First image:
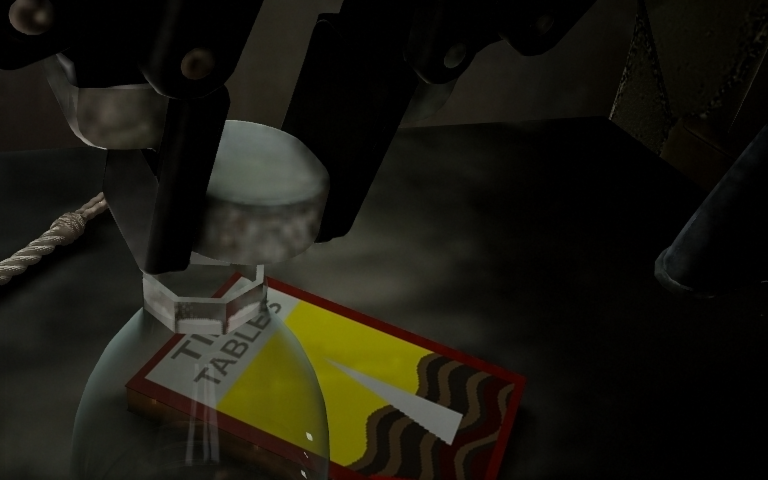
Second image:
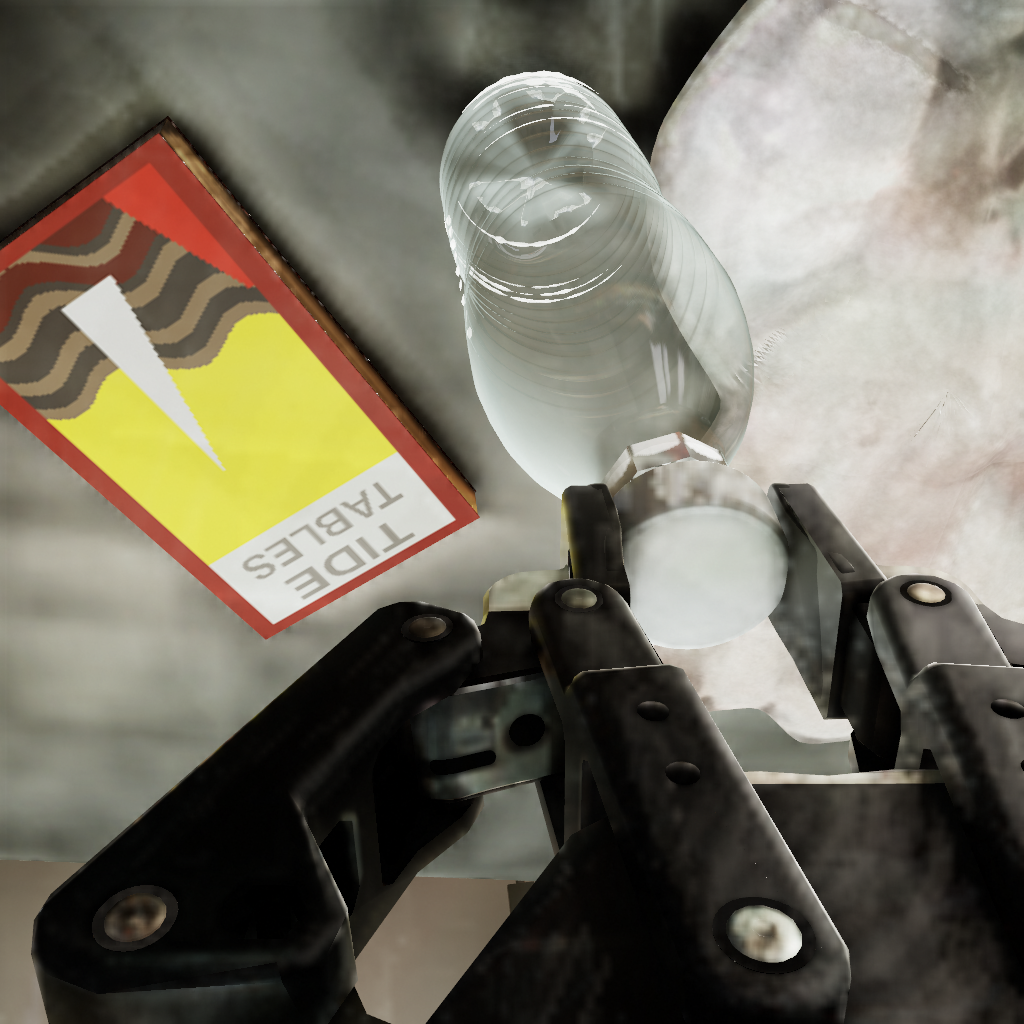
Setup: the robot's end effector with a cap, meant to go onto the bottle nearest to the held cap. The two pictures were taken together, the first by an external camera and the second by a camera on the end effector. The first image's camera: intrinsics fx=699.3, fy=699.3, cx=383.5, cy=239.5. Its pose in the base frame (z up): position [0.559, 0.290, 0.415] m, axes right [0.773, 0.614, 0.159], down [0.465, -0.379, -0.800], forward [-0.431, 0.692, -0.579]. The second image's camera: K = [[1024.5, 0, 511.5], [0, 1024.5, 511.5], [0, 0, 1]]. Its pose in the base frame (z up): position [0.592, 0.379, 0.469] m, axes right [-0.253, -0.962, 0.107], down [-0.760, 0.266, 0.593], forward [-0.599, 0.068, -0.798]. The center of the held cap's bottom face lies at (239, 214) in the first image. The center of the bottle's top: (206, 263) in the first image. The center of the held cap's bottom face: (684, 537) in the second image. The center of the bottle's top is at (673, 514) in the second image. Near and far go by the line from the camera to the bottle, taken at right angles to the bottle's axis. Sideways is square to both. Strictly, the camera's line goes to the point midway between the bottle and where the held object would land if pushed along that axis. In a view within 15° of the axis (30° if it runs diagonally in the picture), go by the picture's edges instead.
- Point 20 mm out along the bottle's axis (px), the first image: (207, 179)
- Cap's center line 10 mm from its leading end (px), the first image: (247, 168)
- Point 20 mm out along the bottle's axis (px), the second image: (702, 586)
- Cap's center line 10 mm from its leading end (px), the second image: (695, 574)
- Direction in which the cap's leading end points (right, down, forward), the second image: [-0.03, -0.55, 0.84]
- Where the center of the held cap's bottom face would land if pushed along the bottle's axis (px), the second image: (662, 481)
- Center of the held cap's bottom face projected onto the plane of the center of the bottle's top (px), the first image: (236, 281)
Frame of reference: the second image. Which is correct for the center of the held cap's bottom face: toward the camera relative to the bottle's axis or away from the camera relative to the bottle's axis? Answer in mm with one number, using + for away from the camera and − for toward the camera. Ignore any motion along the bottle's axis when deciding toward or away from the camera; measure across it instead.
-8.0
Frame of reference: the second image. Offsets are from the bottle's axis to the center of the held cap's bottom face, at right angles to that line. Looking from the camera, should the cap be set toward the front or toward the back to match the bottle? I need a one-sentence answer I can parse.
It should be set toward the back.
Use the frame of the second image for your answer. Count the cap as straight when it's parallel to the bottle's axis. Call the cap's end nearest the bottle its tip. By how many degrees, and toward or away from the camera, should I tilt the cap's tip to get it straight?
5 degrees, toward the camera.
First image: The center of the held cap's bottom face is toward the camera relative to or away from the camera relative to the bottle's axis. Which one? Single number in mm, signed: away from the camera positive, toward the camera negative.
-5.4
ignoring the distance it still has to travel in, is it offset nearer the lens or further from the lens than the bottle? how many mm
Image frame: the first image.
nearer the lens, 5.4 mm
